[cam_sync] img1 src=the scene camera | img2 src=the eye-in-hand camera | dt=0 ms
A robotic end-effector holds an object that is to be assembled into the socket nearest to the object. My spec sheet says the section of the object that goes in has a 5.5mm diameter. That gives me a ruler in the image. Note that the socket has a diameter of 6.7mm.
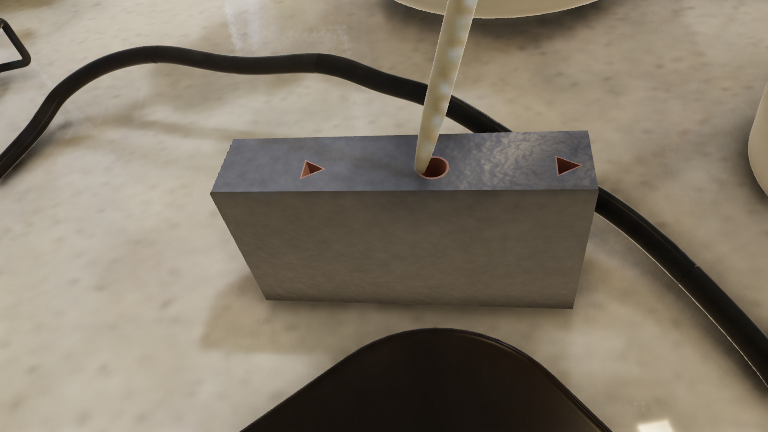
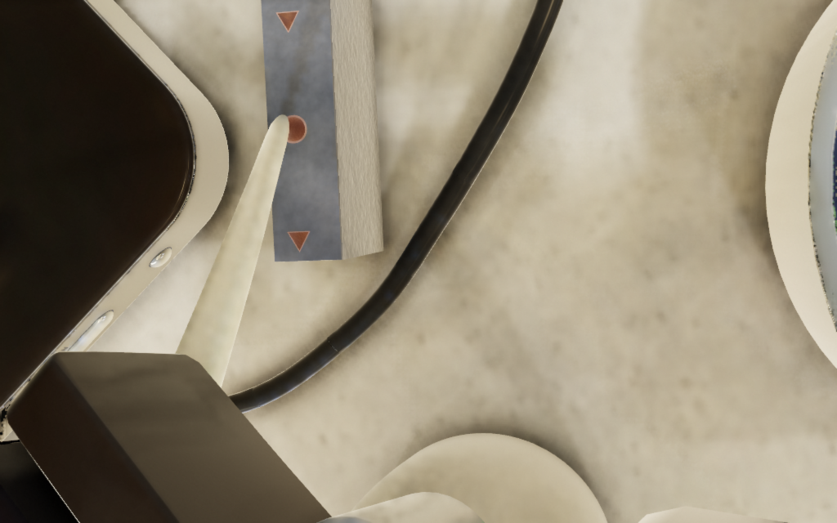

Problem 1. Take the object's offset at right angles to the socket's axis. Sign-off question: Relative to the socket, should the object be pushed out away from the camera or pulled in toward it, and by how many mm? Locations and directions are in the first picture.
Out away from the camera, 2 mm
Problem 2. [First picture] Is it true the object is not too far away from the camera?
Yes
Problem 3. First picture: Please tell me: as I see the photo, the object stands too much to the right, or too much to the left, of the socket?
Too much to the left
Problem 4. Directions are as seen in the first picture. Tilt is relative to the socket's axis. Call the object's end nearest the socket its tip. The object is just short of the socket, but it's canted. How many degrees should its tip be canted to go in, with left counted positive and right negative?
-18°
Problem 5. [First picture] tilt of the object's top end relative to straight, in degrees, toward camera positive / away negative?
-12°
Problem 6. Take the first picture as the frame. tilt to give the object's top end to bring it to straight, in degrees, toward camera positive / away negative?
+12°
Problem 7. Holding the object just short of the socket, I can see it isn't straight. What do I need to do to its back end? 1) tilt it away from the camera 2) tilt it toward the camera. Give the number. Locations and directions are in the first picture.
2
